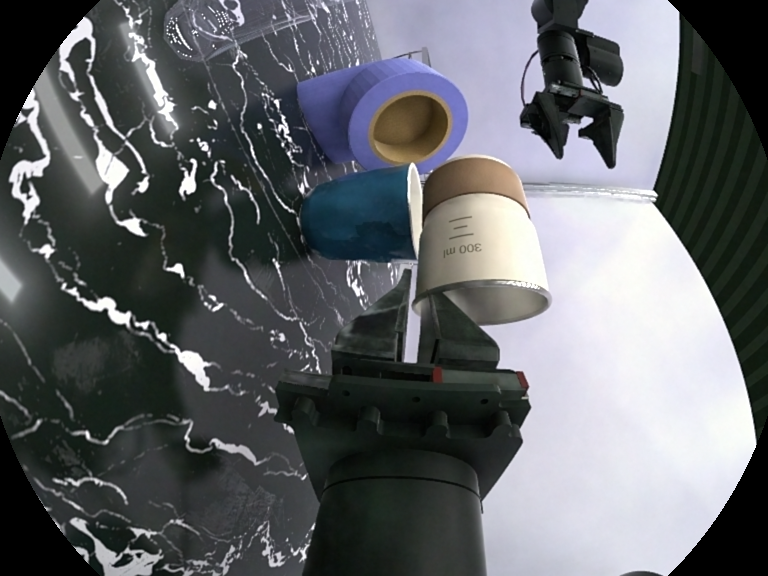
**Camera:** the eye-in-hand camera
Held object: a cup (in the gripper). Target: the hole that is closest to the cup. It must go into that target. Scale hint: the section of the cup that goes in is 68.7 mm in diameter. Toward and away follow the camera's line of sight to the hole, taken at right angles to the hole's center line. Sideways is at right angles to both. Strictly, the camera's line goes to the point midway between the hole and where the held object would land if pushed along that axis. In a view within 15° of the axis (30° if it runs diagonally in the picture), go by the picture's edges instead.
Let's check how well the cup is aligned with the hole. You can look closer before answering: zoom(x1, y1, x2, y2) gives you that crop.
zoom(330, 40, 660, 370)
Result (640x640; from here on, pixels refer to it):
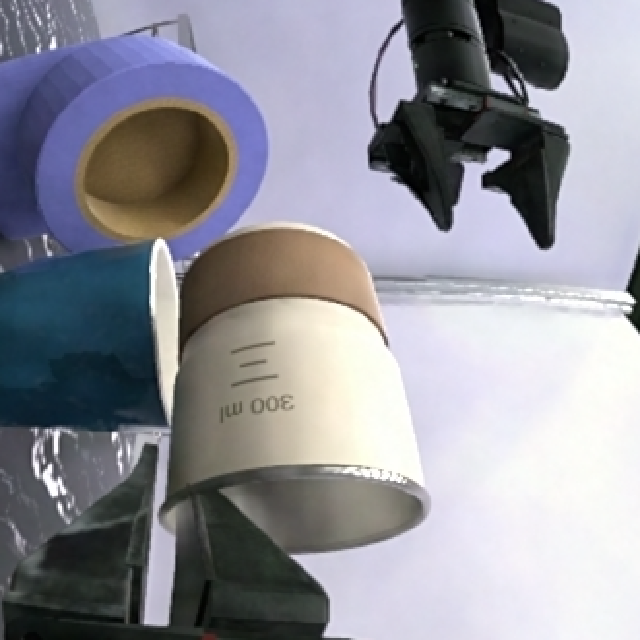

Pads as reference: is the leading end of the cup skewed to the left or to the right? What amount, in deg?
1° left

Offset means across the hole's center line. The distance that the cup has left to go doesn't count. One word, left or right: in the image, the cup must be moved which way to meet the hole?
left

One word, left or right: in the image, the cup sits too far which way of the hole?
right

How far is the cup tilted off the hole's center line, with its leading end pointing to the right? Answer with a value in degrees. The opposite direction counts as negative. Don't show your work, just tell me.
+22

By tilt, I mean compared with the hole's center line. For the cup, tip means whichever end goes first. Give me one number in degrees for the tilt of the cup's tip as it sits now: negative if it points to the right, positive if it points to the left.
-22°

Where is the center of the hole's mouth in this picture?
(159, 175)

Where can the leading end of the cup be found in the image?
(275, 285)

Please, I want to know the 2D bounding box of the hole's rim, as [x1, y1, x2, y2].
[84, 106, 228, 236]

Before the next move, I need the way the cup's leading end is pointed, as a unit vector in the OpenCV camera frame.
[0.07, -0.94, 0.34]

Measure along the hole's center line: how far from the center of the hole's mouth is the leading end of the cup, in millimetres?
89.0 mm

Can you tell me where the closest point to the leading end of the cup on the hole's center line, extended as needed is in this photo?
(249, 297)

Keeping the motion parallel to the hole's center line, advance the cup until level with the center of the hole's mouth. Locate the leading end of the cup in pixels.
(178, 166)
